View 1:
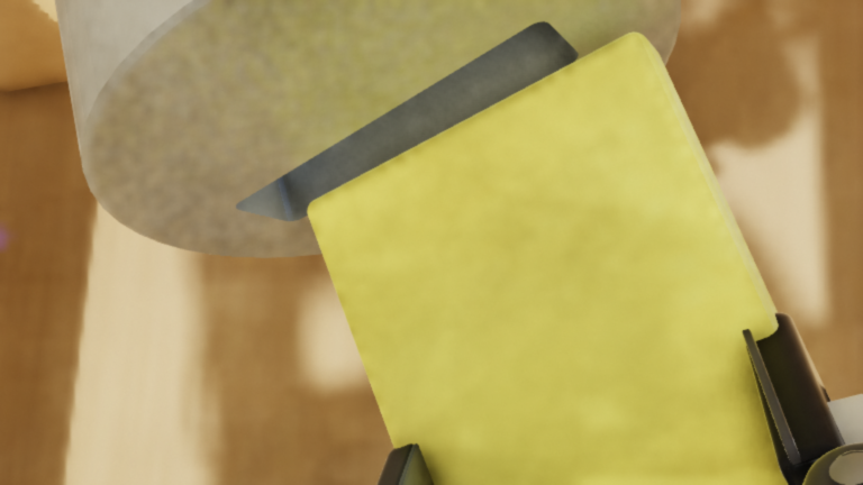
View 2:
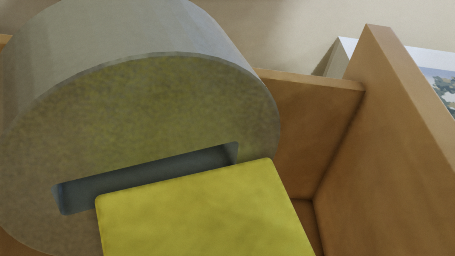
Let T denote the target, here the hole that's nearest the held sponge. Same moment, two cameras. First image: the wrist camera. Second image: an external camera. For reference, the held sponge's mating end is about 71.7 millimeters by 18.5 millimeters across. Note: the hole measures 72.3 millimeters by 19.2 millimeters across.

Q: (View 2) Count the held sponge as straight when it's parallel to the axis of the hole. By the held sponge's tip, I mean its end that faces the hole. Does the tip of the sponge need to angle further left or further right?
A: Further left
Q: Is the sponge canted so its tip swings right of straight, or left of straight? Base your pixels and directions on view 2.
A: Right
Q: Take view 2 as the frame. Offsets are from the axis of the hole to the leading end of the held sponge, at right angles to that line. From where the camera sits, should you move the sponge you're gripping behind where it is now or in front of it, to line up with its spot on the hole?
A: In front
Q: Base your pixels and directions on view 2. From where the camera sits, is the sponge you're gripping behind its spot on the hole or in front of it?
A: Behind
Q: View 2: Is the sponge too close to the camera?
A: No.
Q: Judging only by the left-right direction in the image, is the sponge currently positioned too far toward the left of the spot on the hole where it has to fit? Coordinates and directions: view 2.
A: No
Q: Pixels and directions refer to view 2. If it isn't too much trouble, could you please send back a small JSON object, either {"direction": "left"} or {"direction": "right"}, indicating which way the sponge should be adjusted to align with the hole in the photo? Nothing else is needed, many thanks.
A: {"direction": "left"}
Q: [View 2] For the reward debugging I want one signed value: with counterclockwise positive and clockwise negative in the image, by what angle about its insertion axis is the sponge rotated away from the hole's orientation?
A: -2°
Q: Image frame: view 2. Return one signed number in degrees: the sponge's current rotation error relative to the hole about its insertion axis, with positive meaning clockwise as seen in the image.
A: 2
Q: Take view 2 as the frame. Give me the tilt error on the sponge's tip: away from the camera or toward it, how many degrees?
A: Toward the camera, 12°
